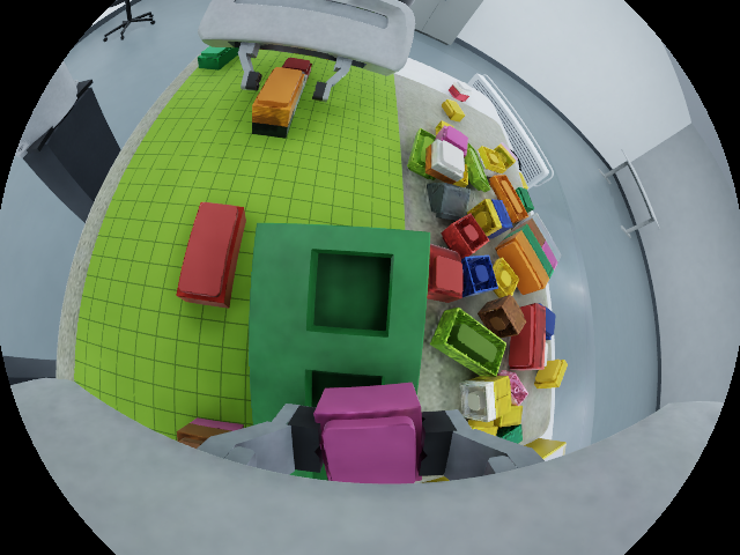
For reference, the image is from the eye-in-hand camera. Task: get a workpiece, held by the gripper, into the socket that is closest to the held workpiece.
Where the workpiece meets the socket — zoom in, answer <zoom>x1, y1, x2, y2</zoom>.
<zoom>200, 260, 440, 500</zoom>
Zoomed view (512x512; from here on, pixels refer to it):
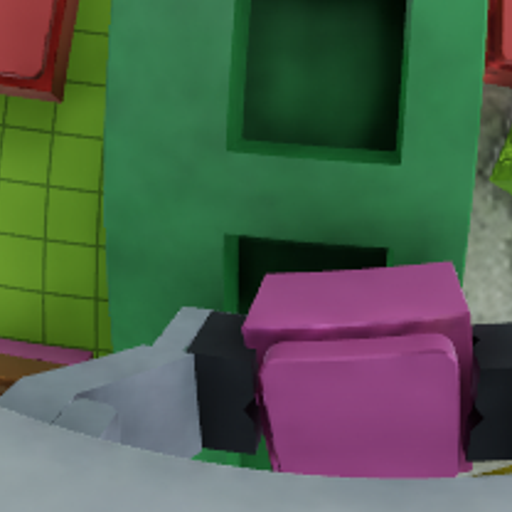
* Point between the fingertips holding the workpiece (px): [365, 355]
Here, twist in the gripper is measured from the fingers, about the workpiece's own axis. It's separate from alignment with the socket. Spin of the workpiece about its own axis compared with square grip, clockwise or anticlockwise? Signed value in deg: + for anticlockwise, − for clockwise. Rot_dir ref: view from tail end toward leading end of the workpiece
7.2
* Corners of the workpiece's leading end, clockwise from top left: [265, 273], [452, 260], [457, 406], [289, 416]
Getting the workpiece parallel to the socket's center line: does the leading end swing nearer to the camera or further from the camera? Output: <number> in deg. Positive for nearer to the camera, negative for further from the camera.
-1.6
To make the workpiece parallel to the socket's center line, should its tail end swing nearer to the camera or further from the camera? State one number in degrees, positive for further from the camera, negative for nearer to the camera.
-1.6
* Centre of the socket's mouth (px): [303, 317]
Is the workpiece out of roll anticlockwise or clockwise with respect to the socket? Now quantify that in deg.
8.9° anticlockwise
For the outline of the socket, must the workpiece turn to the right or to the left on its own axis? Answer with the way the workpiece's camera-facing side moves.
Right
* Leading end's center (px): [365, 347]
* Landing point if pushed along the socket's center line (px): [365, 319]
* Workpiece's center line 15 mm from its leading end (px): [365, 396]
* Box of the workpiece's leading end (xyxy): [265, 260, 457, 416]
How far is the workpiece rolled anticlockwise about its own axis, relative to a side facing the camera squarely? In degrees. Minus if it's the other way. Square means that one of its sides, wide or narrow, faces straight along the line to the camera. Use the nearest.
5.5
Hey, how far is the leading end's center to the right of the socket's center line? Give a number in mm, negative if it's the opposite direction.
11.9
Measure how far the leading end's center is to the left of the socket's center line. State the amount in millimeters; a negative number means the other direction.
-11.9
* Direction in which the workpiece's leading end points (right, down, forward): [0.01, 0.00, 1.00]
